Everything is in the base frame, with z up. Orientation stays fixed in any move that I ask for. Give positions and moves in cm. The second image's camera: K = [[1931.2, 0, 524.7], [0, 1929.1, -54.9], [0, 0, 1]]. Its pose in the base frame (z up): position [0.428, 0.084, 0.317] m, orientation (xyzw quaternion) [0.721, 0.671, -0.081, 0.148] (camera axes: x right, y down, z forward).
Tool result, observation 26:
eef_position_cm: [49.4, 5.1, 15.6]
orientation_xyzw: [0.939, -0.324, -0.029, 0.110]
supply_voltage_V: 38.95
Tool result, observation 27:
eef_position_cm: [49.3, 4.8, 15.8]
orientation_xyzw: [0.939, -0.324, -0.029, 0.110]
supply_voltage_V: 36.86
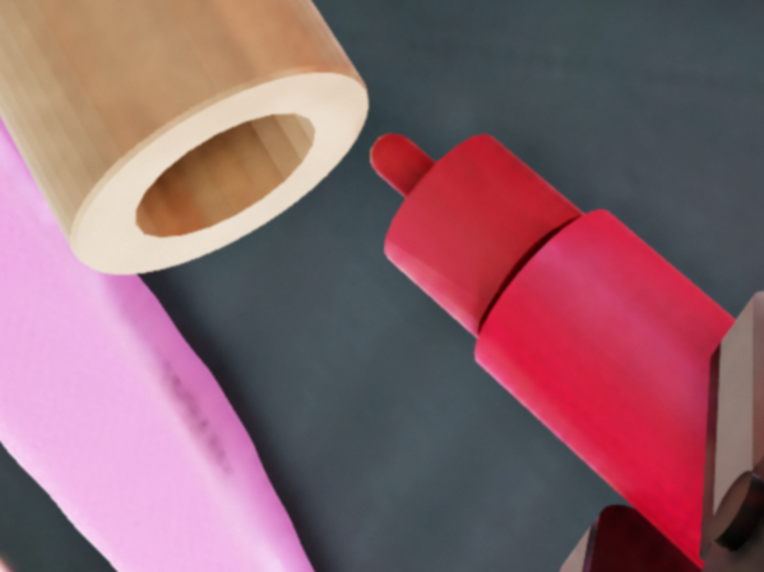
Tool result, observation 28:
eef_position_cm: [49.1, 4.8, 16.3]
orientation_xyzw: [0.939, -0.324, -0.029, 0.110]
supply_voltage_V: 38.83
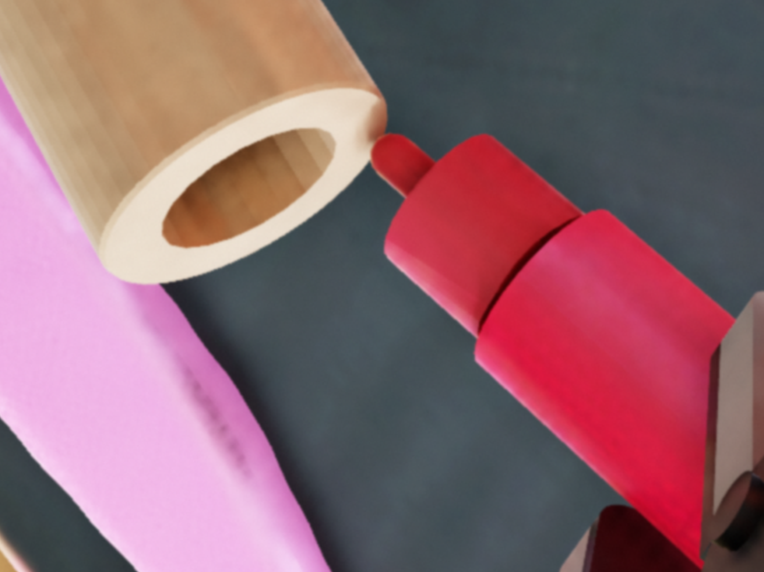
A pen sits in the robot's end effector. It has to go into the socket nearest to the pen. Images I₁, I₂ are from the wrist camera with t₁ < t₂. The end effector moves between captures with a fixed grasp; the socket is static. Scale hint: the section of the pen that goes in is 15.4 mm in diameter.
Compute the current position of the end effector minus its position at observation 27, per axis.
[-0.2, 0.0, 0.5]
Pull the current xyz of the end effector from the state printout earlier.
[49.1, 4.8, 16.3]
